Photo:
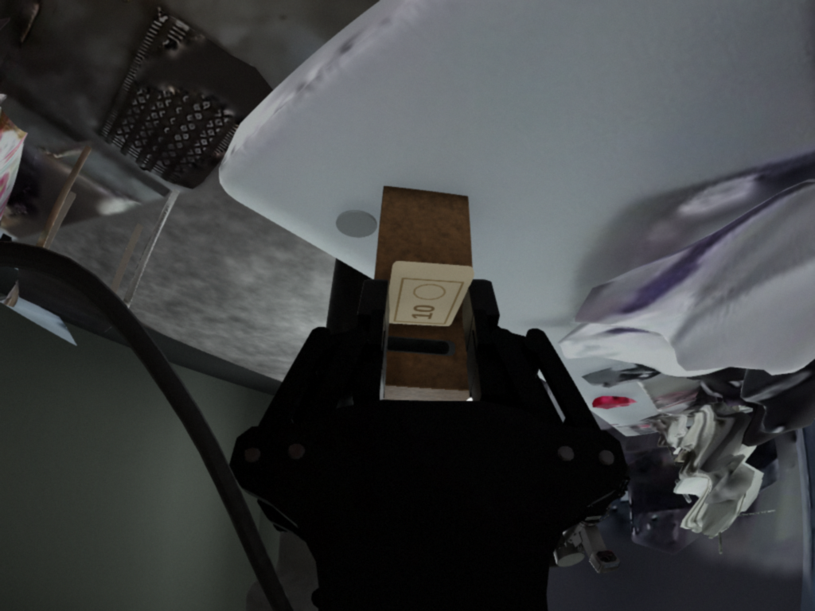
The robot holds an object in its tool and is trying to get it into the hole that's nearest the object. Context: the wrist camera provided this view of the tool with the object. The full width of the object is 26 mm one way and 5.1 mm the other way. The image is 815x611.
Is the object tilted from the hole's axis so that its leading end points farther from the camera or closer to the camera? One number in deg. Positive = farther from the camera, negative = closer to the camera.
-1
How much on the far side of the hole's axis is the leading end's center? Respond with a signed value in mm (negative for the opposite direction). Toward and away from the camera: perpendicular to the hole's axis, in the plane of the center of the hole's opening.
5
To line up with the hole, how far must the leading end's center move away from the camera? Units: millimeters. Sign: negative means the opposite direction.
-5
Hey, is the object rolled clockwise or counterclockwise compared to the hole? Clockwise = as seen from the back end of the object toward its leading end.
Counterclockwise
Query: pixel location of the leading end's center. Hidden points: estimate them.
(418, 320)
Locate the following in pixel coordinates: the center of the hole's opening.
(417, 345)
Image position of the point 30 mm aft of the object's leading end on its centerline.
(430, 280)
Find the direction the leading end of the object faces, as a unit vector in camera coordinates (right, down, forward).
[-0.11, 0.46, 0.88]
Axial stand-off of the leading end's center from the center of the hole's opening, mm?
11 mm
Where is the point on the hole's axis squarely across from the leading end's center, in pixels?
(421, 335)
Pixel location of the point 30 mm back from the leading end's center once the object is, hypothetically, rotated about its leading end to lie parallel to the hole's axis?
(431, 282)
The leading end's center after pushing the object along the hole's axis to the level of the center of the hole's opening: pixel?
(414, 332)
